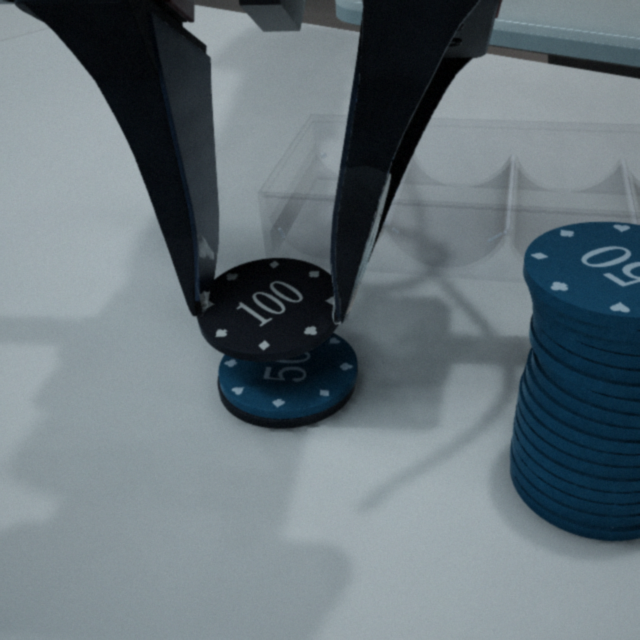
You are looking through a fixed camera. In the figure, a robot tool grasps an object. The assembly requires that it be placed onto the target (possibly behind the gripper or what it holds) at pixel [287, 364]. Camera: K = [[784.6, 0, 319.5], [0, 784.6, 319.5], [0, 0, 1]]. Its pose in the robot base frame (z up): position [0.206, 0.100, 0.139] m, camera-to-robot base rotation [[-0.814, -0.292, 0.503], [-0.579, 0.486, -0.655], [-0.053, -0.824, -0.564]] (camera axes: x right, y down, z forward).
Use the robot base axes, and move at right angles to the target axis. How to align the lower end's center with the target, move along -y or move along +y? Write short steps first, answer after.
Move right ≈ 3.1 mm, along [-0.75, -0.66, 0.00]
Move farther from the camera ≈ -1.5 mm, along [0.66, -0.75, 0.00]
y: 3.1 × -0.66 + -1.5 × -0.75 = -0.9 mm
Answer: -y
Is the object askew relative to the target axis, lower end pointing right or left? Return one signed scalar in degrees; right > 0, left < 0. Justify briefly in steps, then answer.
Lower end at (270, 310)
10 mm back along its center line: (266, 281)
If it were straight, that would be at (267, 278)
The difference has a component of 1.2 px left
At about 3.9 px/mm, that's 1.2 / 3.9 = 0.3 mm
Its top leans asin(0.3 / 10) = 2° that way, so its lower end points right
Answer: +2
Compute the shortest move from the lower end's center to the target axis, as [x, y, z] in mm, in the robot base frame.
[-3.4, -0.9, 0.0]
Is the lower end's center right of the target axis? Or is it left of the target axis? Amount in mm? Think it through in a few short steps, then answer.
Lower end at (270, 310), target at (287, 364)
Gap along the axis ≈ 17.2 mm
Pushed straight on, it lands at (276, 362)
Its miss has a component of 11.4 px left
Scale that way ≈ 3.62 px/mm
Offset = 11.4 / 3.62 = 3.1 mm
Answer: left, 3.1 mm
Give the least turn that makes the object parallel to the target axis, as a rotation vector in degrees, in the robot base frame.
[7, 4, 0]
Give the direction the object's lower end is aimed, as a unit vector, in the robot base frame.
[0.06, -0.12, -0.99]
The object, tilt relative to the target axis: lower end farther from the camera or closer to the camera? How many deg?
farther, 7 degrees
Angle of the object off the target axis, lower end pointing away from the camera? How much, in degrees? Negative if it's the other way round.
+7
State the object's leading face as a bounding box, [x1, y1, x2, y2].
[198, 265, 343, 362]
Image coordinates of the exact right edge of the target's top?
(357, 357)
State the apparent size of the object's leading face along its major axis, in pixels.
145 px
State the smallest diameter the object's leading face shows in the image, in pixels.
95 px
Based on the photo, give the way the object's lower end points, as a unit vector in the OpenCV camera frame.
[0.07, 0.74, 0.67]
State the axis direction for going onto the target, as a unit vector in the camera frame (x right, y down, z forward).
[0.05, 0.82, 0.56]
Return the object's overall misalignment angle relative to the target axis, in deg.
8 degrees
